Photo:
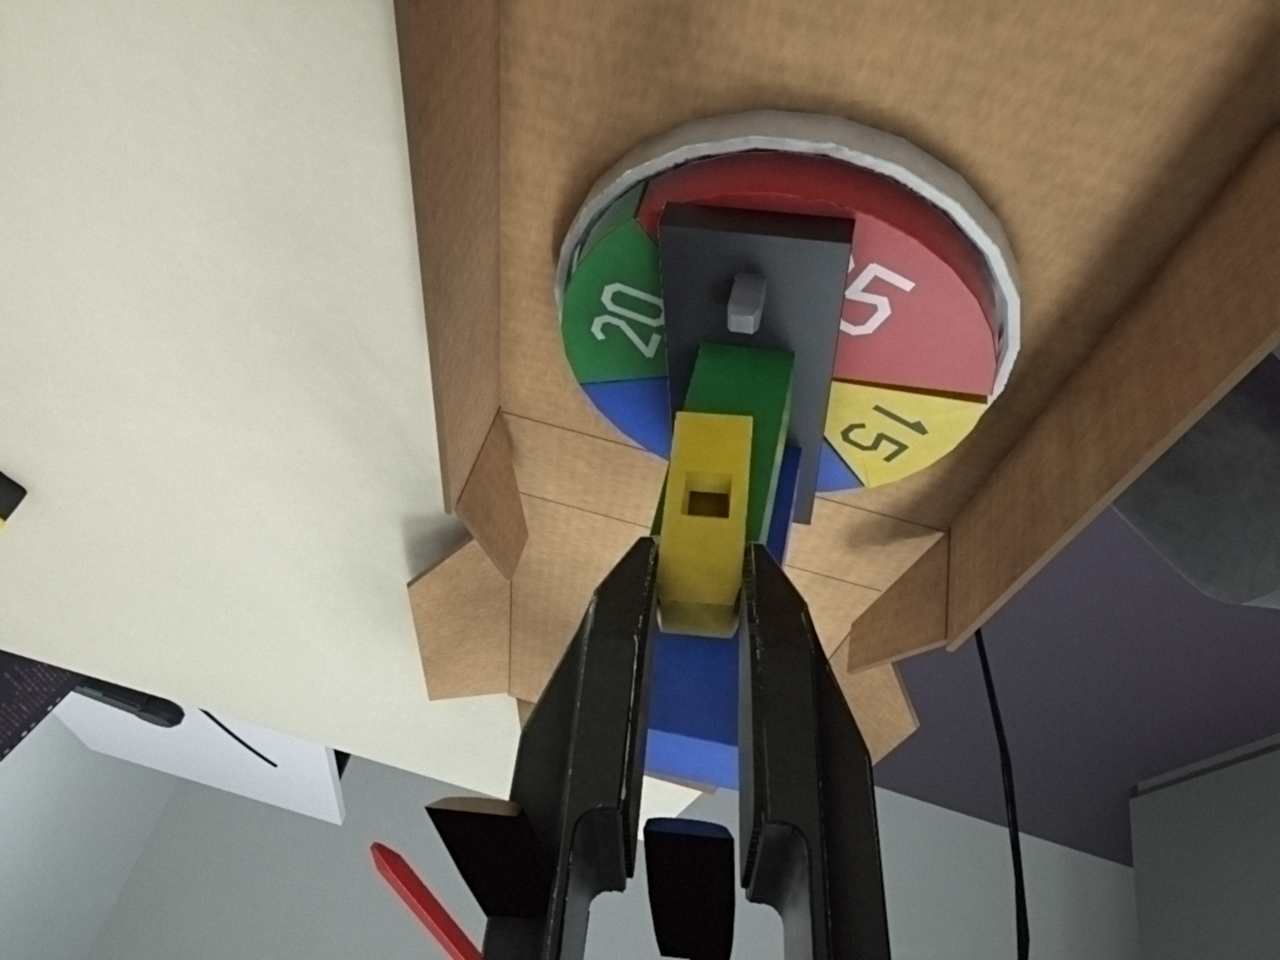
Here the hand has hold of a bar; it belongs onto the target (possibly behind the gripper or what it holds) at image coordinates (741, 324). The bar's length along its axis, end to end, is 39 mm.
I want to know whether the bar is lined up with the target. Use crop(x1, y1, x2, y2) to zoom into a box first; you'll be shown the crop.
crop(540, 240, 910, 610)
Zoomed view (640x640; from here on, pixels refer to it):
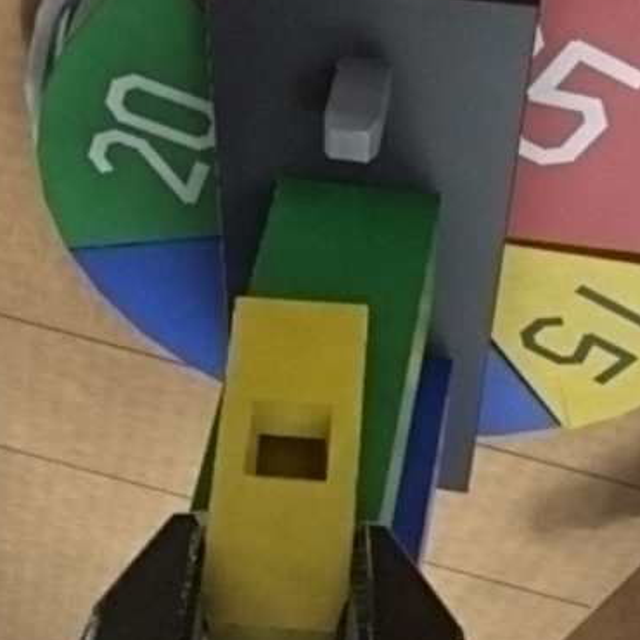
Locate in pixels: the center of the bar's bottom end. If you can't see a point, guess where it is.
[300, 340]
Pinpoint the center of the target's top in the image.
[348, 146]
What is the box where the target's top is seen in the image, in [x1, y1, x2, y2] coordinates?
[324, 126, 373, 166]
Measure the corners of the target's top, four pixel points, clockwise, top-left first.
[324, 126], [373, 131], [371, 166], [324, 160]
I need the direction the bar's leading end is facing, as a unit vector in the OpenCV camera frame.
[0.12, -0.81, 0.58]
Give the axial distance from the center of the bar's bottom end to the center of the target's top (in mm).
30.8
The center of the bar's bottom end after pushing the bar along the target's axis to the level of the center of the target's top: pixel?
[348, 143]
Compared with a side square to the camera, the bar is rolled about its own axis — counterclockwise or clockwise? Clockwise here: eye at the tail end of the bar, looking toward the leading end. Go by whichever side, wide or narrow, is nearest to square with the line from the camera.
Counterclockwise
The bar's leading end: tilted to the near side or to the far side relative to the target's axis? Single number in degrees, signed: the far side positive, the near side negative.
+1
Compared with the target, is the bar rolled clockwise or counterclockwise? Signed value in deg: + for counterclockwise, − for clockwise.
-2
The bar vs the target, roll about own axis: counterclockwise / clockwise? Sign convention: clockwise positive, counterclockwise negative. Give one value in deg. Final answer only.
+2
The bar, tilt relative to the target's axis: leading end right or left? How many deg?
6 degrees left
